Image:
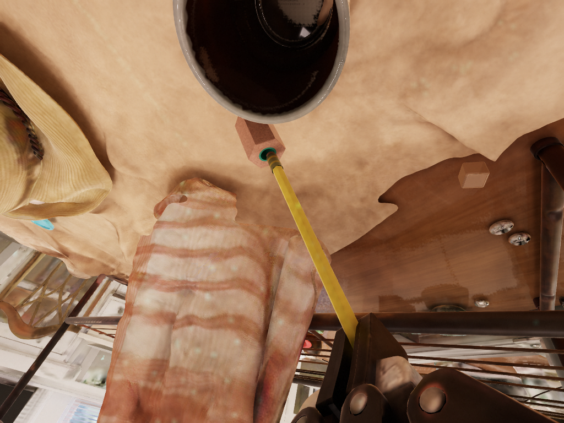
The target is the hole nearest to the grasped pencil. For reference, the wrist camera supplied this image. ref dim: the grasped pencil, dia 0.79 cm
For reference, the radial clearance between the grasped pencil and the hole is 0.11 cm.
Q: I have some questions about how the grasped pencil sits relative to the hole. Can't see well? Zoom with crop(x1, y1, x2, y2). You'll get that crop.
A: crop(230, 110, 330, 210)
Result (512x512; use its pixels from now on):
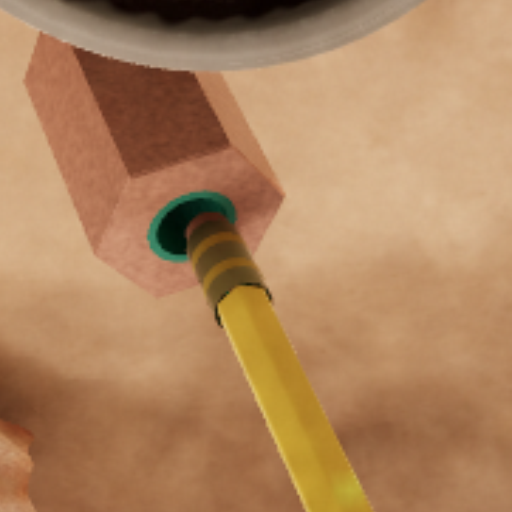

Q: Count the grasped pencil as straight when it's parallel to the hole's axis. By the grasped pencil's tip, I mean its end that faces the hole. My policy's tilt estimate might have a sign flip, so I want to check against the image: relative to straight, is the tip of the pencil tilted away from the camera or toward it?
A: The tip is tilted away from the camera.

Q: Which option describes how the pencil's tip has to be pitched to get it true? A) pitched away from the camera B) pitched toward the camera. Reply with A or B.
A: B
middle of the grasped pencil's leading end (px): (205, 227)
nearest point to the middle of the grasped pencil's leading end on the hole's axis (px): (195, 233)

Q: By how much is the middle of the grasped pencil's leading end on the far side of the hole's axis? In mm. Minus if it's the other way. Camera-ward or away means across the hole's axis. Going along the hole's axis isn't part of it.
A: -0.1

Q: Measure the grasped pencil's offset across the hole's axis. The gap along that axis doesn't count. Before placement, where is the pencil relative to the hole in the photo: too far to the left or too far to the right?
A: It's too far to the right.

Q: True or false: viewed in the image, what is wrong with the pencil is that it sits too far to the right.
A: True
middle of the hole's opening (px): (192, 227)
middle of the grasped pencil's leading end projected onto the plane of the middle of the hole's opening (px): (203, 221)
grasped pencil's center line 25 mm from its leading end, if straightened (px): (270, 363)
